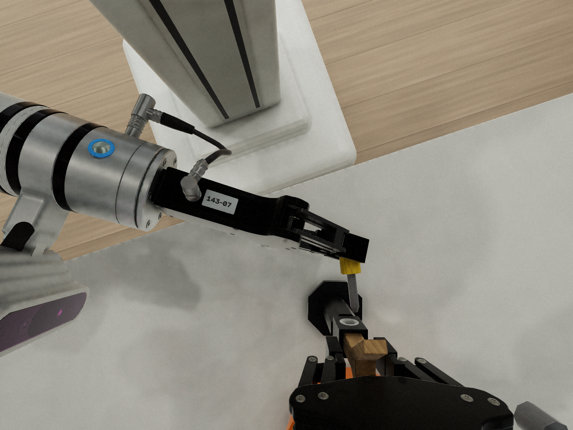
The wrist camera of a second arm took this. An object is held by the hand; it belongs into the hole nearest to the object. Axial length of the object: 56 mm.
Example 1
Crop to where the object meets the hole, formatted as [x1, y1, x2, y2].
[300, 250, 400, 350]
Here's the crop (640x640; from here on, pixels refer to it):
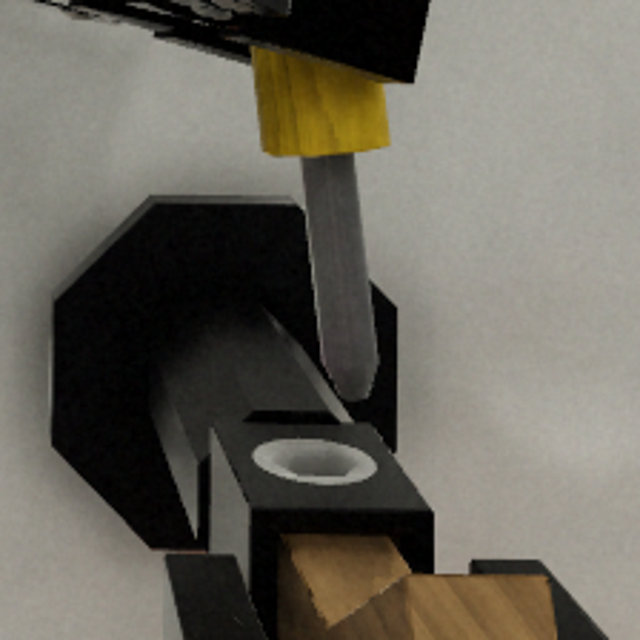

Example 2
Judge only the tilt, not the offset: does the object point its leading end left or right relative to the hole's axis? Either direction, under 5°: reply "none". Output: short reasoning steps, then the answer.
Leading end at (354, 398)
30 mm back along its center line: (323, 134)
If it were straight, that would be at (357, 137)
The difference has a component of 33.3 px left
At about 8.82 px/mm, that's 33.3 / 8.82 = 3.8 mm
Its tail end leans asin(3.8 / 30) = 7° that way, so its leading end points right
Final answer: Right

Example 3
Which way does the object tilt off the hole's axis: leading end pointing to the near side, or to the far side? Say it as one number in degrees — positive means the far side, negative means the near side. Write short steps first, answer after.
If it were straight, the object would be seen about 72° from end-on
It's seen about 77° from end-on
Its tail end leans 77 - 72 = 5° to the far side, so its leading end points to the near side
Final answer: -5
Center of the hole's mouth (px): (314, 460)
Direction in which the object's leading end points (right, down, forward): [0.09, 0.99, -0.14]
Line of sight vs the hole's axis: 70°
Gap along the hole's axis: 7.6 mm
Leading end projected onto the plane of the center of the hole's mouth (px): (353, 465)
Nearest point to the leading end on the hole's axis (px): (314, 394)
